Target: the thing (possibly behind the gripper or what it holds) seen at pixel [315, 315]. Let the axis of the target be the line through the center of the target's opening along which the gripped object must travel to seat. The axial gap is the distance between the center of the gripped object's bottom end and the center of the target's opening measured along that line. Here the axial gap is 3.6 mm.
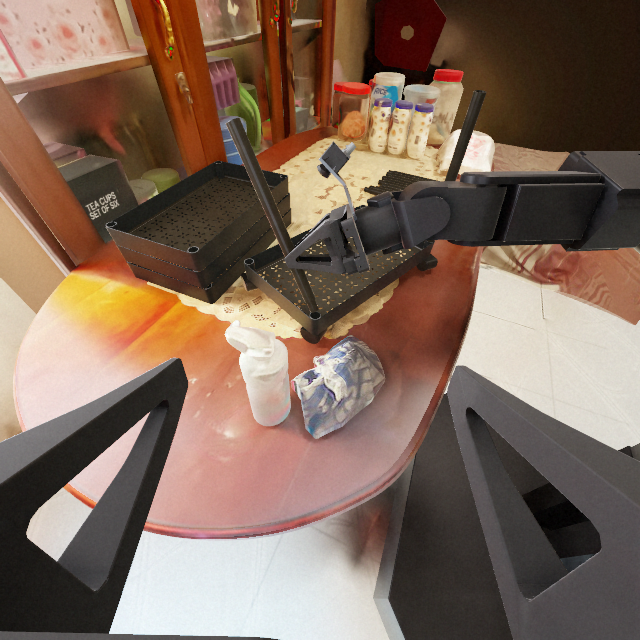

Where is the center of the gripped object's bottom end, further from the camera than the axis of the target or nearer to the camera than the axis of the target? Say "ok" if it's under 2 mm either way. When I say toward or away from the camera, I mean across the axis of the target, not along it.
Further
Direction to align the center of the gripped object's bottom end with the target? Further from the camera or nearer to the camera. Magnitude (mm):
Nearer, 7.0 mm
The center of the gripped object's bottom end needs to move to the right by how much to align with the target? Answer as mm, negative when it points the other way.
+0.9
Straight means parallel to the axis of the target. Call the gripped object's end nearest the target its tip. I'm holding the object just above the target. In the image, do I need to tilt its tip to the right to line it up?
No
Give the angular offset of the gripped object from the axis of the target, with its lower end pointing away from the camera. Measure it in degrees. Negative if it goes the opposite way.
-19
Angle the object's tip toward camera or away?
away
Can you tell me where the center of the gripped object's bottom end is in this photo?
(314, 310)
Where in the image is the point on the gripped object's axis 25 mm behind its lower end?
(308, 295)
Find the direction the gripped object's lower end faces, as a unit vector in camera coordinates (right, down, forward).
[0.35, 0.82, 0.45]
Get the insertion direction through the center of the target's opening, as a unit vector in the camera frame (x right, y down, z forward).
[-0.02, 0.67, 0.74]
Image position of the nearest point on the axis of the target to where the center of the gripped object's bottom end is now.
(315, 313)
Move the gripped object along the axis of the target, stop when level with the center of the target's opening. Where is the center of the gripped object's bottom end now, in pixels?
(314, 311)
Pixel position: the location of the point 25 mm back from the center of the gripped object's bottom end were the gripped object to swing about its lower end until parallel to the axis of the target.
(314, 297)
